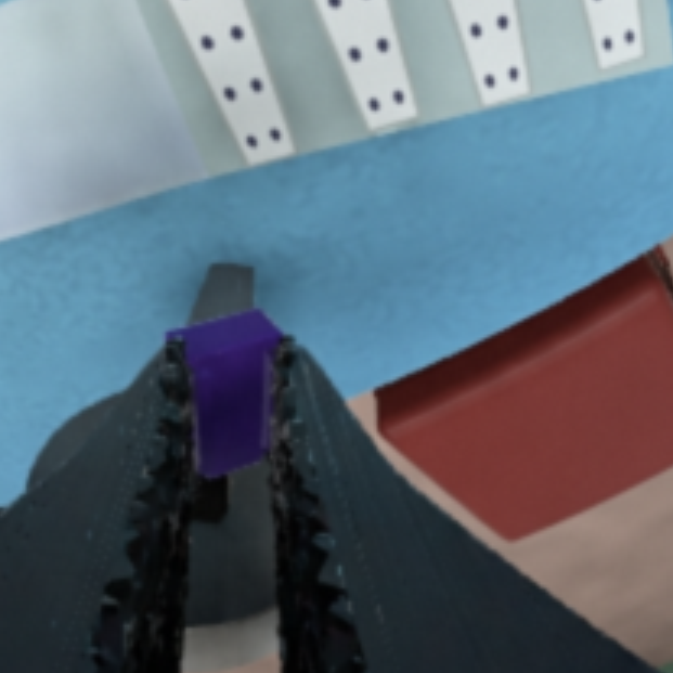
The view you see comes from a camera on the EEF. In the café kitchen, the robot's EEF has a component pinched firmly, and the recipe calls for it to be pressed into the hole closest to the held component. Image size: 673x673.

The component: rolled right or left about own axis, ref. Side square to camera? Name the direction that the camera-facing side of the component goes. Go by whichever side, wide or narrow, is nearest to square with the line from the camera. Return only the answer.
right
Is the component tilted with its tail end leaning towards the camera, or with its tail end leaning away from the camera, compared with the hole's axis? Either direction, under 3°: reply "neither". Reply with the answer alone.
away
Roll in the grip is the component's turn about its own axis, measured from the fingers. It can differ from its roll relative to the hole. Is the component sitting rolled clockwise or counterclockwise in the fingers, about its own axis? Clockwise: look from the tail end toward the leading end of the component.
counterclockwise
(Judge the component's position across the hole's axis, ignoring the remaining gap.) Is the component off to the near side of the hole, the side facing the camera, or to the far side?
near
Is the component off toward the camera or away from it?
toward
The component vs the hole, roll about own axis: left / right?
right
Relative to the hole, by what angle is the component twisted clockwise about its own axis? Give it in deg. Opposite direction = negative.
-32.9
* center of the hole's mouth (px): (183, 490)
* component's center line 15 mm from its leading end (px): (224, 383)
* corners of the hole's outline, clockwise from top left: (144, 457), (234, 469), (225, 524), (129, 511)
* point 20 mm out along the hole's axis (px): (176, 413)
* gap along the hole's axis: 12.7 mm
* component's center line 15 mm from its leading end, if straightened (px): (223, 390)
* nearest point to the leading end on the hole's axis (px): (179, 443)
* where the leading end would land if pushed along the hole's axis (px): (225, 503)
